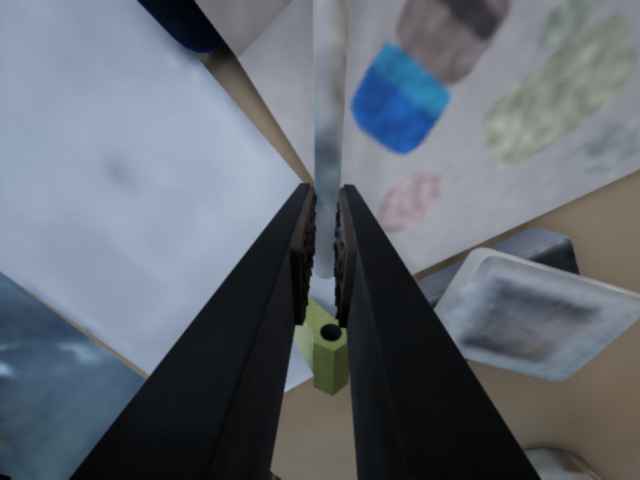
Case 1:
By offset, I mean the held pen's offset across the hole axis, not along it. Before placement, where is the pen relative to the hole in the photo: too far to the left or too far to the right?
It's too far to the left.
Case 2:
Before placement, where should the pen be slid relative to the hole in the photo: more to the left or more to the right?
It should be slid more to the right.
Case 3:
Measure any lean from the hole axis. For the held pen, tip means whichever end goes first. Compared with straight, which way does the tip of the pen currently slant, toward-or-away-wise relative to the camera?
Away from the camera
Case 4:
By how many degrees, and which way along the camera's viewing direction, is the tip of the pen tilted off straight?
2° away from the camera
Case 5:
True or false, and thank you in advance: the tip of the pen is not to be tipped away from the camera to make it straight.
True
